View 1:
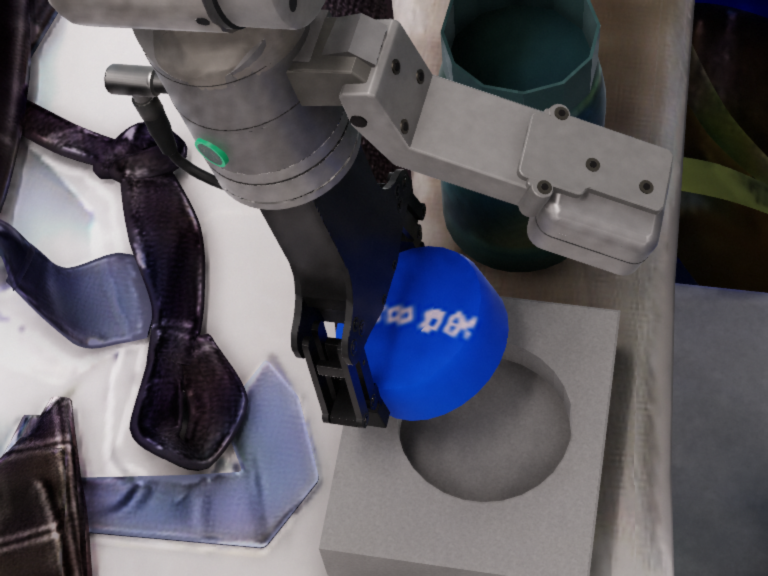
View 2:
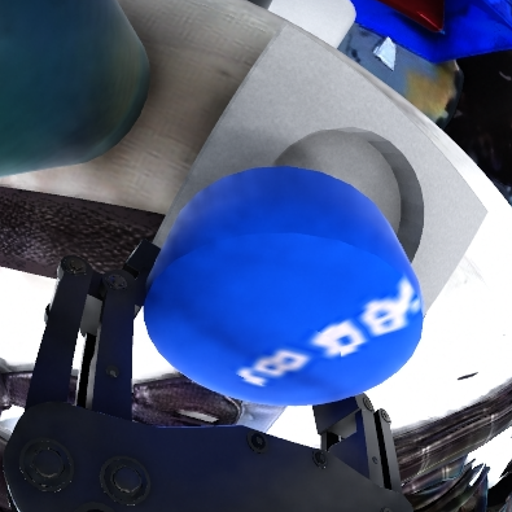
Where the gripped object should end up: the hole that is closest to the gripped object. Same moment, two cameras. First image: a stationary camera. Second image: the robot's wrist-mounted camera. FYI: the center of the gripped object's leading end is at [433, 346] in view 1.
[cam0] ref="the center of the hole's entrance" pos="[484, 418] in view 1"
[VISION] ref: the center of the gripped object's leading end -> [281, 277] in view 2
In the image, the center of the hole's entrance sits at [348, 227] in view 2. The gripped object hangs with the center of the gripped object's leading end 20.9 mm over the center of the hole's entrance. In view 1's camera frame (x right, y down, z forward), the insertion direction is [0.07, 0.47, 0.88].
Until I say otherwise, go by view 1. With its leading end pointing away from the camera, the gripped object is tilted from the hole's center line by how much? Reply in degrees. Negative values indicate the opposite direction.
-8

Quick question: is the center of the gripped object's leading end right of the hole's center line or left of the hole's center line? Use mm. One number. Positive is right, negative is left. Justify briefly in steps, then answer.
Leading end at [433, 346], hole at [484, 418]
Gap along the axis ≈ 20.9 mm
Pushed straight in, it lands at [435, 366]
Its miss has a component of 45.2 px left
Scale that way ≈ 2.23 px/mm
Offset = 45.2 / 2.23 = 20.3 mm
Answer: -20.3

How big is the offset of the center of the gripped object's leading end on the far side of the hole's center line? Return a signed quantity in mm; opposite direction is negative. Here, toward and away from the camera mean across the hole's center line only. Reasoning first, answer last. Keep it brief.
View 1: leading end at [433, 346], hole at [484, 418]
View 2: leading end at [281, 277], hole at [348, 227]
Let g be the gap along the axis, d the offset away from view 1's camera, and s the offset to the right in view 1
s ≈ -20.3 mm
In view 1 it looks 32.7 mm out along the axis: 0.4 g + 0.92 d + 0.03 s = 32.7
In view 2 it looks -10.7 mm out along the axis: 0.51 g - 0.86 d - 0.1 s = -10.7
Solving: g = 20.8 mm, d = 27.2 mm
Answer: 27.2

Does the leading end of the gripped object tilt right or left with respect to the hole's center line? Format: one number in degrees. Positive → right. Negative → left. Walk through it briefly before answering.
Leading end at [433, 346]
30 mm back along its center line: [402, 312]
If it were straight, that would be at [430, 315]
The difference has a component of 28.1 px left
At about 2.34 px/mm, that's 28.1 / 2.34 = 12.0 mm
Its rear end leans asin(12.0 / 30) = 24° that way, so its leading end points right
Answer: 24

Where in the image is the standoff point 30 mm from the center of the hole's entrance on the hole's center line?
[483, 390]

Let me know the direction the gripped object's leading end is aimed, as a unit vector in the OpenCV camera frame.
[0.47, 0.51, 0.72]

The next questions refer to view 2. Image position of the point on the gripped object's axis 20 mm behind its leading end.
[279, 328]

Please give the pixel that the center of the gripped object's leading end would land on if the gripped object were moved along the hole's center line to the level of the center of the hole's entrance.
[267, 255]

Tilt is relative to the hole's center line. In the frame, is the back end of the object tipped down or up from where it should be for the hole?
down

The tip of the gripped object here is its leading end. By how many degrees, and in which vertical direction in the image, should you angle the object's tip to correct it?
20° down
